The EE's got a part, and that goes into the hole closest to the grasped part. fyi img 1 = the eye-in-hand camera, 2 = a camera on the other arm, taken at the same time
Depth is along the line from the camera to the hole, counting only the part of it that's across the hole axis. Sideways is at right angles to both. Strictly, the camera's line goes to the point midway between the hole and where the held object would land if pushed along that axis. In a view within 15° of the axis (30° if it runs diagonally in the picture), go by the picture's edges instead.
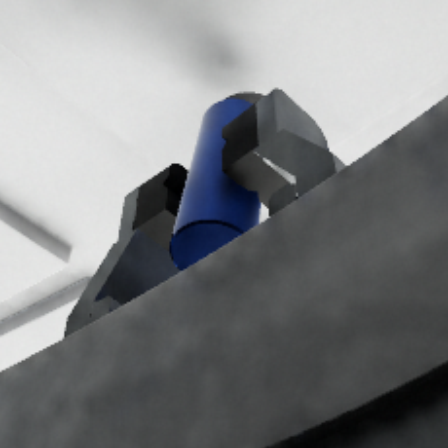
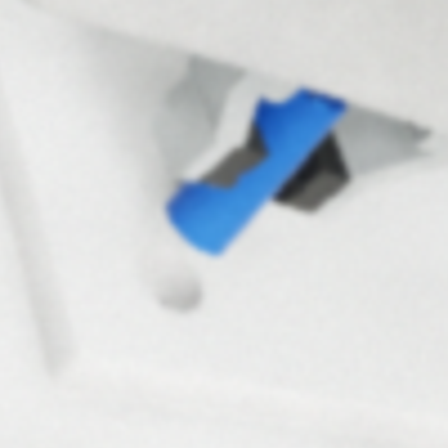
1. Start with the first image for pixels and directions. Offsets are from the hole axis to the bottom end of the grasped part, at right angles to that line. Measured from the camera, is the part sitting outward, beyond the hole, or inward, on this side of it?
Inward
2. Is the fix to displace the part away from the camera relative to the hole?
Yes
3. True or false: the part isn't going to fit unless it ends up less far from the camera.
False
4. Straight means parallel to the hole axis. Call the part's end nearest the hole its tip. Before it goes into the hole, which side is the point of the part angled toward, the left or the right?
It's angled toward the right.
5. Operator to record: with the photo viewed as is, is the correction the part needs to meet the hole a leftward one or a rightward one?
Rightward
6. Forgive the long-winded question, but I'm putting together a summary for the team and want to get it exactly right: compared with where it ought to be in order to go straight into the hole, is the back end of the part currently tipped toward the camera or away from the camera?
Toward
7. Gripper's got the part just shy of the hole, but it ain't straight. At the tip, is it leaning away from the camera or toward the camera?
Away
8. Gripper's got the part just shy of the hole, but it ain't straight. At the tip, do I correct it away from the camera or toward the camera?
Toward
